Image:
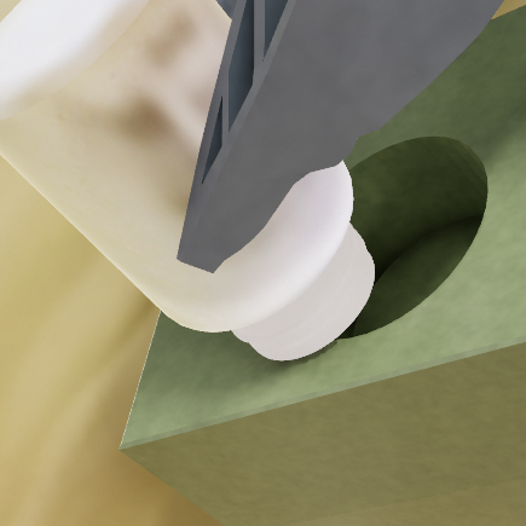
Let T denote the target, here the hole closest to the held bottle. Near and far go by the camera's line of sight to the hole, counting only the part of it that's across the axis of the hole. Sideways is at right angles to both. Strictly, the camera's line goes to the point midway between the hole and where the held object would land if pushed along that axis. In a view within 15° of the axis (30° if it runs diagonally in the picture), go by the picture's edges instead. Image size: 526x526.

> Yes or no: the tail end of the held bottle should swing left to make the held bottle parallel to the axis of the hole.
Yes
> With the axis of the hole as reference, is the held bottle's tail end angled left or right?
Right
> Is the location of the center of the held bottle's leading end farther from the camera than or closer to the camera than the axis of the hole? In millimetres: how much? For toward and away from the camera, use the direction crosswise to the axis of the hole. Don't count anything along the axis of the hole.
Closer, 0.8 mm
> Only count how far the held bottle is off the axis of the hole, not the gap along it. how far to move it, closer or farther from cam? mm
farther, 0.8 mm
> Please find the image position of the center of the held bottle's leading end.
[310, 299]
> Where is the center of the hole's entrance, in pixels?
[378, 233]
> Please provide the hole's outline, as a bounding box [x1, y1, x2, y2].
[278, 136, 488, 339]
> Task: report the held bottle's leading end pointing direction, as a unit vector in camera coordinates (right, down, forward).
[0.54, 0.62, 0.57]
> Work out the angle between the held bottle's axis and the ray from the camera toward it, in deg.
54 degrees
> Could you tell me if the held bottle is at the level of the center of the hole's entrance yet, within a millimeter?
Yes
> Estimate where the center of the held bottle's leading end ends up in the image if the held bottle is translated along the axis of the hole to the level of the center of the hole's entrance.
[314, 302]
